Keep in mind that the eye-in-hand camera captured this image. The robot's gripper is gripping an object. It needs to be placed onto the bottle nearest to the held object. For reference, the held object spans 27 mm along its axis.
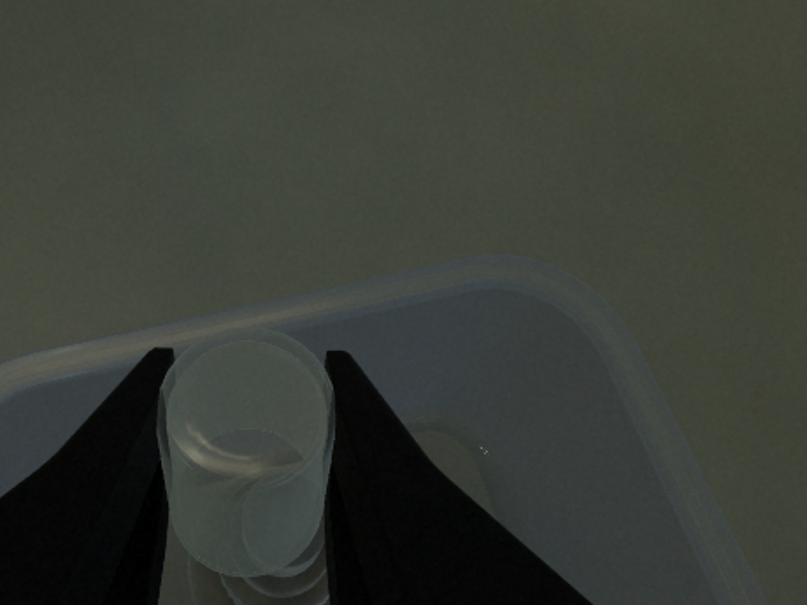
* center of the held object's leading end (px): (246, 495)
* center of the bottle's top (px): (285, 516)
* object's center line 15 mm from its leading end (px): (246, 447)
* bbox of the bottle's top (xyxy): [241, 470, 329, 565]
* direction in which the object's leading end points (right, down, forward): [-0.03, 0.71, 0.70]
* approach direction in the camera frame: [-0.02, 0.56, 0.83]
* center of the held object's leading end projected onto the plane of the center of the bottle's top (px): (247, 514)

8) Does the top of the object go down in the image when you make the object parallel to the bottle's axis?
yes

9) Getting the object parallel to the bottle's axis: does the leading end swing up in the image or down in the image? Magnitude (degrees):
11.3° up

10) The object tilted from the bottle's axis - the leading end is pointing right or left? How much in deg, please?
0.2° left

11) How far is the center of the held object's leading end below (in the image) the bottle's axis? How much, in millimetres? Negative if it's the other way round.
0
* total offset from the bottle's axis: 6 mm
